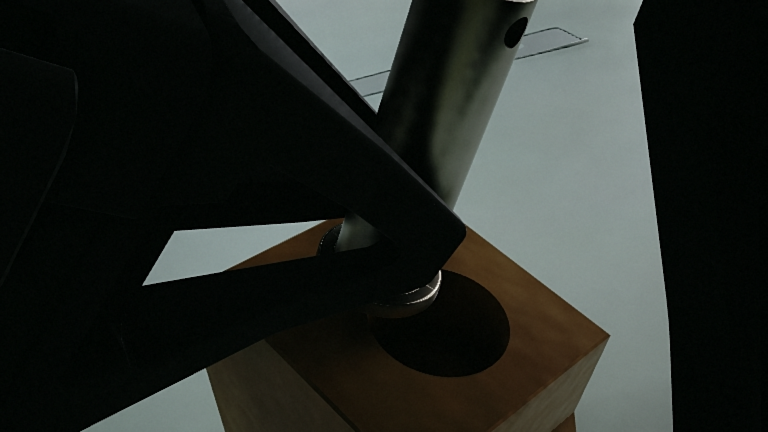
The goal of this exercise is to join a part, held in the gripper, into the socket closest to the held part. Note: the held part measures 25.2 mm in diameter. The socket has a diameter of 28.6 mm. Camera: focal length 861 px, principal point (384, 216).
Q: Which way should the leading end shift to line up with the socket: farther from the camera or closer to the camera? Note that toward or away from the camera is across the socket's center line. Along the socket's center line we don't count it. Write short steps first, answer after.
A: Leading end at (376, 273), socket at (439, 319)
Gap along the axis ≈ 4.6 mm
Pushed straight in, it lands at (373, 289)
Its miss has a component of 13.3 px farther from the camera
Scale that way ≈ 3.61 px/mm
Offset = 13.3 / 3.61 = 3.7 mm
Answer: Closer
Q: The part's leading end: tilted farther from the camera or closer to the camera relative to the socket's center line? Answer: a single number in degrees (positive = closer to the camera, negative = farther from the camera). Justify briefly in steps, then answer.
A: If it were straight, the part would be seen about 46° from end-on
It's seen about 50° from end-on
Its tail end leans 50 - 46 = 4° farther from the camera, so its leading end points closer to the camera
Answer: 4
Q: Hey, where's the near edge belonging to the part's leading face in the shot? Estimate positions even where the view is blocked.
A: (365, 315)
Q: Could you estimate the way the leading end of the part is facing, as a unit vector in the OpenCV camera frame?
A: [-0.26, 0.77, 0.59]
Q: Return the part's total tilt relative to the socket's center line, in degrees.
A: 8
